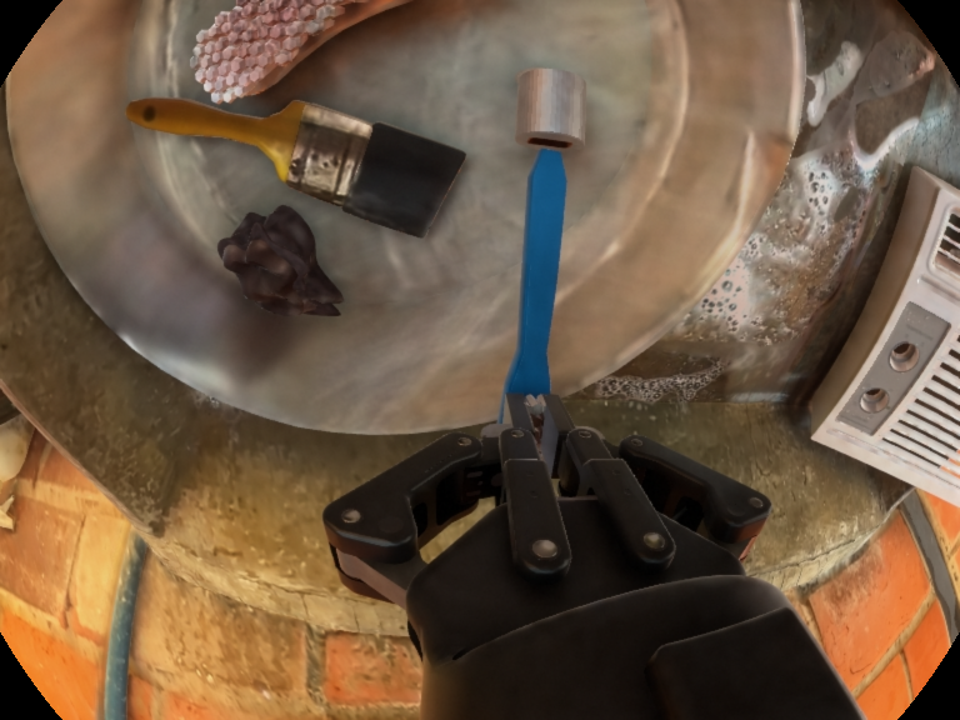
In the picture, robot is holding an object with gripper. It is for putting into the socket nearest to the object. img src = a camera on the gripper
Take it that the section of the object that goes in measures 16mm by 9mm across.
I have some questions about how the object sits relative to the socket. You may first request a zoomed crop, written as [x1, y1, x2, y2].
[460, 120, 640, 300]
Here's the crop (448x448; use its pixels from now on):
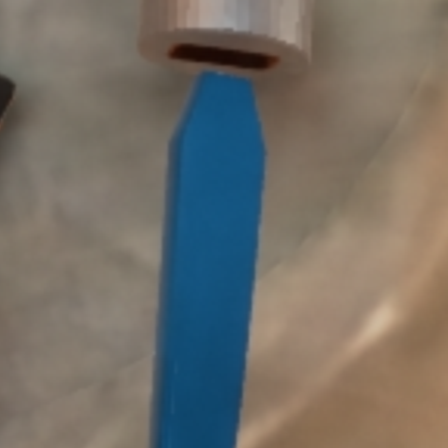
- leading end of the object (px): (222, 76)
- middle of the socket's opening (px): (223, 57)
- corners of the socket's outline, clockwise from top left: (177, 42), (280, 56), (265, 71), (168, 58)
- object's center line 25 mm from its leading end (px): (212, 216)
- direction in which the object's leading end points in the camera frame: [0.06, -0.95, -0.32]
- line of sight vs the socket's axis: 73.9°
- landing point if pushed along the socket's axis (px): (223, 51)
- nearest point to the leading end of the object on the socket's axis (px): (221, 81)
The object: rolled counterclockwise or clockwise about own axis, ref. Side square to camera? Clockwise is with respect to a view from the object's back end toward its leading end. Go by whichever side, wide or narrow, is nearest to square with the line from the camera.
clockwise
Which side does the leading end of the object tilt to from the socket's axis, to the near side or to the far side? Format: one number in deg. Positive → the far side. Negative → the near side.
-1.3
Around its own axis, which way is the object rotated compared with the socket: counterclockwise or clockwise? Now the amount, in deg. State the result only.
8.4° clockwise
